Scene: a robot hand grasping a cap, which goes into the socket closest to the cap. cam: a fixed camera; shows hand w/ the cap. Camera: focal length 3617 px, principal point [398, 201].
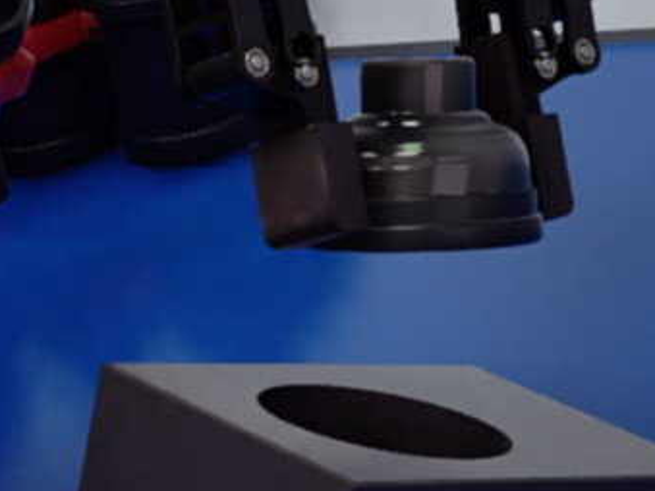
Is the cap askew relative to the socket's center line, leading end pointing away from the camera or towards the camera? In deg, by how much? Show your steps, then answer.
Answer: If it were straight, the cap would be seen about 80° from end-on
It's seen about 86° from end-on
Its back end leans 86 - 80 = 6° away from the camera, so its leading end points towards the camera
Answer: Towards, 6 degrees
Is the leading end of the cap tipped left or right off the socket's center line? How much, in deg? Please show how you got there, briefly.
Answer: Leading end at [421, 243]
30 mm back along its center line: [417, 66]
If it were straight, that would be at [455, 70]
The difference has a component of 38.1 px left
At about 5.94 px/mm, that's 38.1 / 5.94 = 6.4 mm
Its back end leans asin(6.4 / 30) = 12° that way, so its leading end points right
Answer: Right, 12 degrees
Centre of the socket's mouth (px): [385, 420]
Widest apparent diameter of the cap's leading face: 243 px
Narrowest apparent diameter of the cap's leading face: 18 px
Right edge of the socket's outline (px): [513, 445]
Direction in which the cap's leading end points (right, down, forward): [0.02, 1.00, 0.06]
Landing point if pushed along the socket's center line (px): [387, 420]
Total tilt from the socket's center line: 14 degrees
